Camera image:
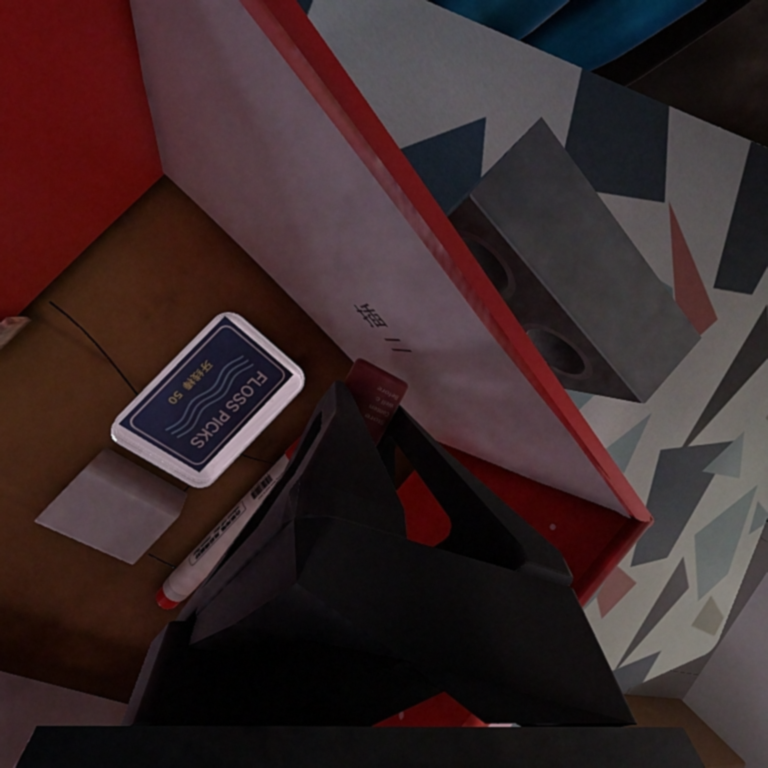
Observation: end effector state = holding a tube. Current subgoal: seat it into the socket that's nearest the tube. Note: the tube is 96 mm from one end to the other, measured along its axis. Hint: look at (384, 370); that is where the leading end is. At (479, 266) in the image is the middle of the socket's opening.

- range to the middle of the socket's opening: 14.2 cm
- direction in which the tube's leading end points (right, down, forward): [0.48, -0.88, -0.05]
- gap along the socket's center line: 53.9 mm
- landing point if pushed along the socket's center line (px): (478, 267)
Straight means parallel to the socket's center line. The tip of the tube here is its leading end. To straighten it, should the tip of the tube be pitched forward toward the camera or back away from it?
The tip should be pitched back away from the camera.
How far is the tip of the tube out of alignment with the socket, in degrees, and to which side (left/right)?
14 degrees, left
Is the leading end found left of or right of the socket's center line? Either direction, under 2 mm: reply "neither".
neither
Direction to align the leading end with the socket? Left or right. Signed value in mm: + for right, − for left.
0.0
